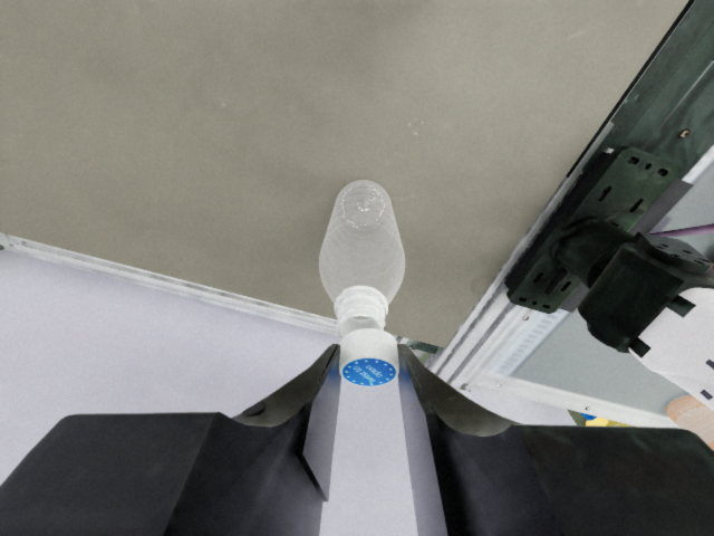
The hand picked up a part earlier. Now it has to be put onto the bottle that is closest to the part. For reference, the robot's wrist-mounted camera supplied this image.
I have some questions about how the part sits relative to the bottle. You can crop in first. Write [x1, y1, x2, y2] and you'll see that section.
[310, 300, 430, 420]
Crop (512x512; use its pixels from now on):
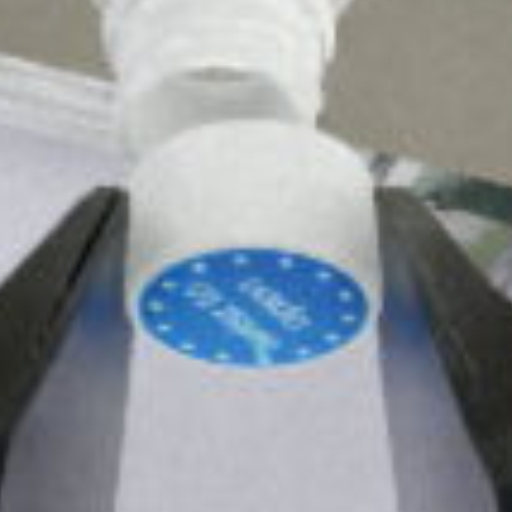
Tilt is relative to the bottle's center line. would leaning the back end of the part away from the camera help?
no
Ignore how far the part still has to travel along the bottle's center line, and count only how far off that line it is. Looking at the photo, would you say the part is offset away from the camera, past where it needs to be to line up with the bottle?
Yes
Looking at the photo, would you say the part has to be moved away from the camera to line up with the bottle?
No
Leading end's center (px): (251, 194)
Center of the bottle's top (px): (216, 136)
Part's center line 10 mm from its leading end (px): (252, 268)
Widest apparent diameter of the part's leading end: 245 px
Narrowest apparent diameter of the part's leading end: 142 px
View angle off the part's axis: 56.1°
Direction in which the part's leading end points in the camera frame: [0.02, -0.65, 0.76]
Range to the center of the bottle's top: 15.3 cm
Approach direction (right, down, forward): [0.03, -0.52, 0.85]
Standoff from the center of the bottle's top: 4.7 mm
